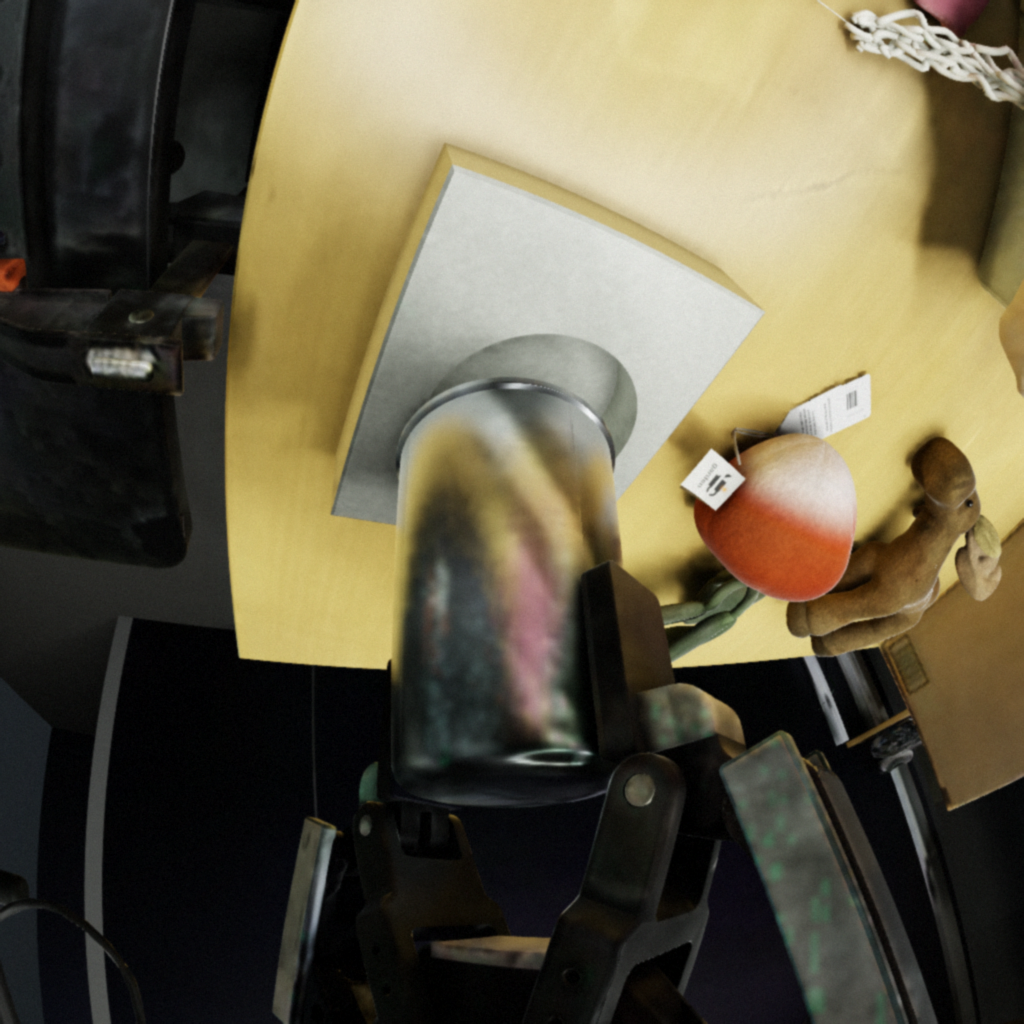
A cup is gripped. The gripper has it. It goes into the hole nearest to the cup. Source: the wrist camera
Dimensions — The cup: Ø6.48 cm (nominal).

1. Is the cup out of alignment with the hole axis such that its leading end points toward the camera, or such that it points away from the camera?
away
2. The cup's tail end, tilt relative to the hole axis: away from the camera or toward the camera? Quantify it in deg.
2° toward
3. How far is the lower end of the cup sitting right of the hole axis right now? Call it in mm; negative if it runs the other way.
-10.7
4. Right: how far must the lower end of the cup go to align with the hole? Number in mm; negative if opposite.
+10.7
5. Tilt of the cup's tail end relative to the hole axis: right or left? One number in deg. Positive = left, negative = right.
+8
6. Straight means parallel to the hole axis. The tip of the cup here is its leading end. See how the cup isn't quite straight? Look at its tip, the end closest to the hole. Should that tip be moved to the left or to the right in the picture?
Left
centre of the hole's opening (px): (532, 429)
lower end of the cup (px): (505, 467)
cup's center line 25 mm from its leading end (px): (507, 533)
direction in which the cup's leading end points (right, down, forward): [-0.03, -0.76, 0.65]
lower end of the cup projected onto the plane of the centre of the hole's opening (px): (498, 434)
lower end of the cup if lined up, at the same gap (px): (541, 461)
